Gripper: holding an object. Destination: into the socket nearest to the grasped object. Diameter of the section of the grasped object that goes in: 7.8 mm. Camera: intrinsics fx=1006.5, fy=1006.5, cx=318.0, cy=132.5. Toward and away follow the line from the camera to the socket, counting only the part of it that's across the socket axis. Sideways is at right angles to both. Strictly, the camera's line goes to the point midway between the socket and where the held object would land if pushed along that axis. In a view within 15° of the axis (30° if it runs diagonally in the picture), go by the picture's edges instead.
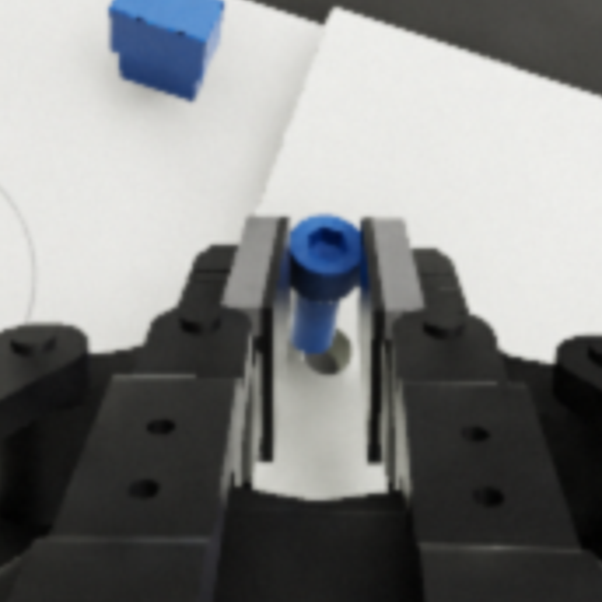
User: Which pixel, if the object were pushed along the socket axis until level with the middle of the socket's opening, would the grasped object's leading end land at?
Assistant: (309, 341)

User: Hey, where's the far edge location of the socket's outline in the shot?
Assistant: (337, 328)

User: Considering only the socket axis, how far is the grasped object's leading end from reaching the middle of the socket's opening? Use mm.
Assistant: 2 mm

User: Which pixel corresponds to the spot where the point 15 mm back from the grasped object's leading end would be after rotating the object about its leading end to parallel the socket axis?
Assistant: (325, 306)

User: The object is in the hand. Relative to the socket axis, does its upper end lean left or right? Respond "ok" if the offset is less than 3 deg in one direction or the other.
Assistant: Left

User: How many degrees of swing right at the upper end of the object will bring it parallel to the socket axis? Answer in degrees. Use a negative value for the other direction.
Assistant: 9

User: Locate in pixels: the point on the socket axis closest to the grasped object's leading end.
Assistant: (329, 345)

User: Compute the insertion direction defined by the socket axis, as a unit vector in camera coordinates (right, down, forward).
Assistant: [-0.16, 0.51, 0.85]

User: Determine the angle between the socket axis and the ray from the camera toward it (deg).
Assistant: 21

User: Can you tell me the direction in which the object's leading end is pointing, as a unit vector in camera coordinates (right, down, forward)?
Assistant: [-0.10, 0.70, 0.71]

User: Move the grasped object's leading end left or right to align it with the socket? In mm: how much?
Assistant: 4 mm right

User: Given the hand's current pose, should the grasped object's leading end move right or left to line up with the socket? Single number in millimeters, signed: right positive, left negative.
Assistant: 4

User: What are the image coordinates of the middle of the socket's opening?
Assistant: (327, 349)

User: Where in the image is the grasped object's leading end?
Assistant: (311, 337)

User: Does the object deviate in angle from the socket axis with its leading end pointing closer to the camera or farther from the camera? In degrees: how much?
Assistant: 11 deg closer

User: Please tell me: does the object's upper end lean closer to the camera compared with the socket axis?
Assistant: No

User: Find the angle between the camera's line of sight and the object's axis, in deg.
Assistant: 34

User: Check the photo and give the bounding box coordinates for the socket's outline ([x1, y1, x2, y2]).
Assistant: [302, 326, 351, 374]
